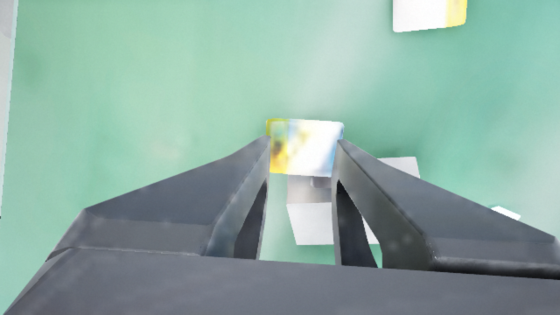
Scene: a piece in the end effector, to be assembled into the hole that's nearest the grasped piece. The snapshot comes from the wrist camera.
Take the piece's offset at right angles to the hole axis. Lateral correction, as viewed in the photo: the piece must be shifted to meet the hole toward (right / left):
Right
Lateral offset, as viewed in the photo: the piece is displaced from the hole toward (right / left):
Left
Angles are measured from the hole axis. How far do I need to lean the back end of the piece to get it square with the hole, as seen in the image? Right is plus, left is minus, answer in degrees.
-10°
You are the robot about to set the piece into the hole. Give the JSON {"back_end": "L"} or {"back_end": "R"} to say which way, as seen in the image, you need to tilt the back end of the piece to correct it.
{"back_end": "L"}
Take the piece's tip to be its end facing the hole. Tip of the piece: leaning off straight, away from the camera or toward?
Toward
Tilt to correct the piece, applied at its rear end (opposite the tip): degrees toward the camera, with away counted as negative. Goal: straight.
11°
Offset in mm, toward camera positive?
-1.8 mm
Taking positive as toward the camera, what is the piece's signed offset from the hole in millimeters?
-1.8 mm
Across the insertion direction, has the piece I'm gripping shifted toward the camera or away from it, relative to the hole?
It has shifted away from the camera.
